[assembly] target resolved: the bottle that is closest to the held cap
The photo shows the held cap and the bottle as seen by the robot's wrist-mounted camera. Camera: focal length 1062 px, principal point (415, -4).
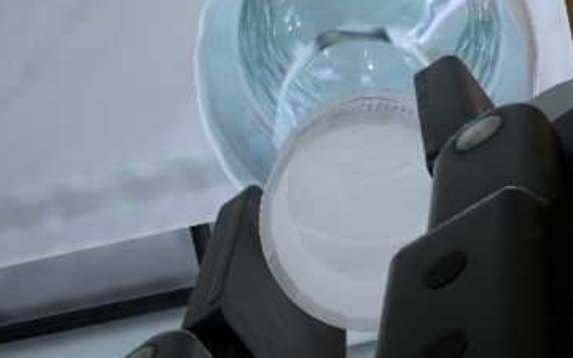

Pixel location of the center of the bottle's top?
(362, 126)
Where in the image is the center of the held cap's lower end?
(376, 194)
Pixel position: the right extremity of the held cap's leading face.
(484, 194)
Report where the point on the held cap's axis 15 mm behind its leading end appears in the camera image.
(369, 227)
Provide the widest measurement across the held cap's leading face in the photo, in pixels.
214 px
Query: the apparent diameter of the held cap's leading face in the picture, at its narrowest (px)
208 px
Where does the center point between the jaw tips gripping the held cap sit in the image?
(381, 190)
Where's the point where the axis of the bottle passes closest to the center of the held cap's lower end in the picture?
(362, 136)
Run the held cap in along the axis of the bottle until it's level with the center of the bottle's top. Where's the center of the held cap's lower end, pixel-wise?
(376, 181)
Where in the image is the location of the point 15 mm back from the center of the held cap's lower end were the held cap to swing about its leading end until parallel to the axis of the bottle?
(376, 229)
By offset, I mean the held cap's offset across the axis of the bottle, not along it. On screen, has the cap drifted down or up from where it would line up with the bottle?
Down
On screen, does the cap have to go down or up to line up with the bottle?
Up
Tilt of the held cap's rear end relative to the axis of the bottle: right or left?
left
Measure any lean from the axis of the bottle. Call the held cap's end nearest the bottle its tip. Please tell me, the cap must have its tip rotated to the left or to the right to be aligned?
To the left.
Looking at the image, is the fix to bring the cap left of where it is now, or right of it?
The fix is to bring it left.
